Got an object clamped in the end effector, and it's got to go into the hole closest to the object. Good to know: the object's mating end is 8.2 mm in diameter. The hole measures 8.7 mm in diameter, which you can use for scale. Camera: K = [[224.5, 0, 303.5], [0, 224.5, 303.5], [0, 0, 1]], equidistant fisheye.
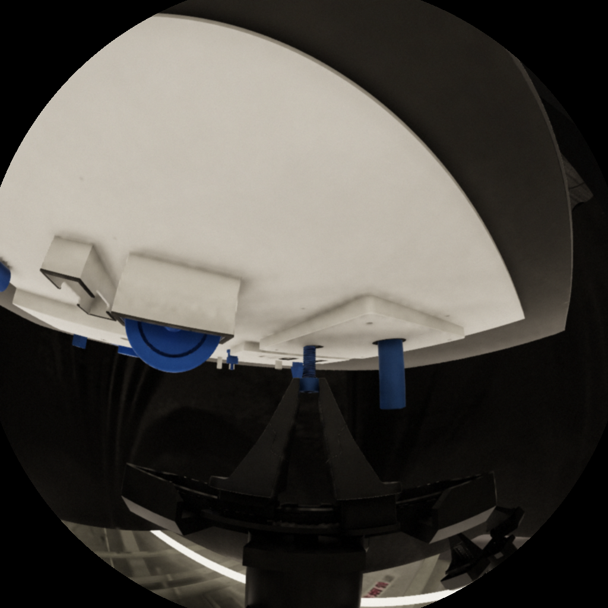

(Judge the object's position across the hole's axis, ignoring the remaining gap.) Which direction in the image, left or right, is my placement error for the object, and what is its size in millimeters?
Left, 2.9 mm
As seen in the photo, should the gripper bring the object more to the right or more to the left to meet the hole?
It should bring it more to the right.
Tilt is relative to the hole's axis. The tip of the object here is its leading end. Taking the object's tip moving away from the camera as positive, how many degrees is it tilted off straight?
8°
